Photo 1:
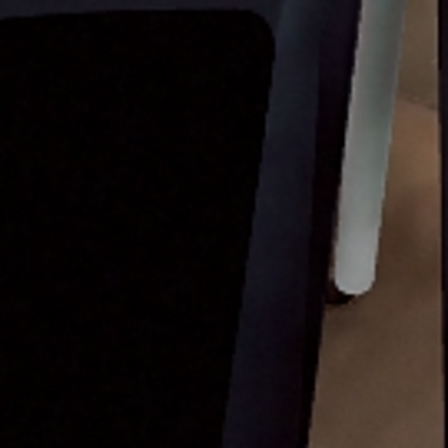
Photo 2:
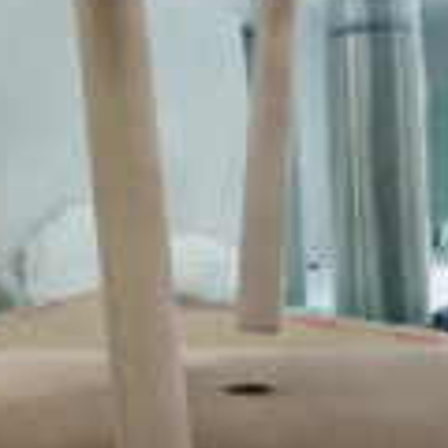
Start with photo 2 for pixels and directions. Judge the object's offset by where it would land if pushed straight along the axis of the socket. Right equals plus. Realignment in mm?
-1.2 mm
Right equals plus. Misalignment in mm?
1.2 mm
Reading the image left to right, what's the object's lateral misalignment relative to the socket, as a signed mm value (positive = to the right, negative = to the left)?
+1.2 mm
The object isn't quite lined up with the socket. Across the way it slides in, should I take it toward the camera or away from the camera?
toward
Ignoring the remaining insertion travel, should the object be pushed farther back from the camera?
No.
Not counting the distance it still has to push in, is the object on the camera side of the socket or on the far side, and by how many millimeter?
On the far side, 3.4 mm.
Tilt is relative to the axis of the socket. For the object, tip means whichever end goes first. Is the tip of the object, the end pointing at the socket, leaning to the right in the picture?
No
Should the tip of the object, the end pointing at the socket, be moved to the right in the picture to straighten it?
Yes
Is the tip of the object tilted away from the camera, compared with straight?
No
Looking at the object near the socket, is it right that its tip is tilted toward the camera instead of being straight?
Yes
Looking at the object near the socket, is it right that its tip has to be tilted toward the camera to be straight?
No
